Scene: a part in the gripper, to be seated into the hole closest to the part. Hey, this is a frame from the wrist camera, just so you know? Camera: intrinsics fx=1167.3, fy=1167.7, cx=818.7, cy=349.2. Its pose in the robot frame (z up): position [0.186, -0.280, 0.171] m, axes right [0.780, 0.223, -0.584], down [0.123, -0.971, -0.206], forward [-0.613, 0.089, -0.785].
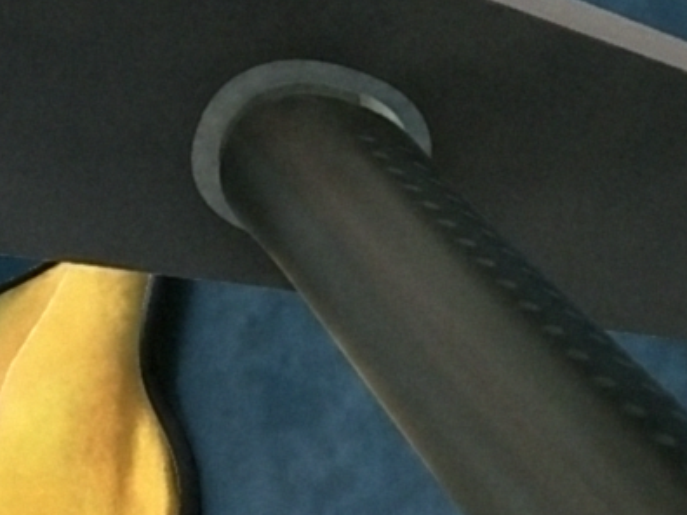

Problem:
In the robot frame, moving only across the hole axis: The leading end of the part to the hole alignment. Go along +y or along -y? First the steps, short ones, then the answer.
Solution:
Move right ≈ 2.4 mm, along [0.26, 0.61, -0.75]
Move toward the bottom of the picture ≈ 3.4 mm, along [-0.30, -0.69, -0.66]
y: 2.4 × 0.61 + 3.4 × -0.69 = -0.9 mm
Final answer: -y
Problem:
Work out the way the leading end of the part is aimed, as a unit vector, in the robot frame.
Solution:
[-0.93, 0.37, -0.06]
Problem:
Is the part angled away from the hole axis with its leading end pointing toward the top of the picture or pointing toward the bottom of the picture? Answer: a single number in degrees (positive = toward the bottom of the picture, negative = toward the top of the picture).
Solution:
3
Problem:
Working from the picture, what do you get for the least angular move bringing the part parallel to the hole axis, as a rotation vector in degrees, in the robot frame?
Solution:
[1, 3, -1]
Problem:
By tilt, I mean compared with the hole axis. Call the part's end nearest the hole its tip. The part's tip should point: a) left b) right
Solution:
a
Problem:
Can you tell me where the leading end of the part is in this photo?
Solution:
(316, 165)
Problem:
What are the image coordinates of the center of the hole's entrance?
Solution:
(319, 157)
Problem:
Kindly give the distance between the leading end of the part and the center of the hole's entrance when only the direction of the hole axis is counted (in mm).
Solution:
8.0
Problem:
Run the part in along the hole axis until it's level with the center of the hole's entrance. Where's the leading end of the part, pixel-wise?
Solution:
(293, 140)
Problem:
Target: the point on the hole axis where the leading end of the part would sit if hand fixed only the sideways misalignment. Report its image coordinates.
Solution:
(342, 183)
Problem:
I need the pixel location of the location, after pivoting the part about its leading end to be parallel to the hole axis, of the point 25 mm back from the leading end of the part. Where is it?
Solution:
(401, 257)
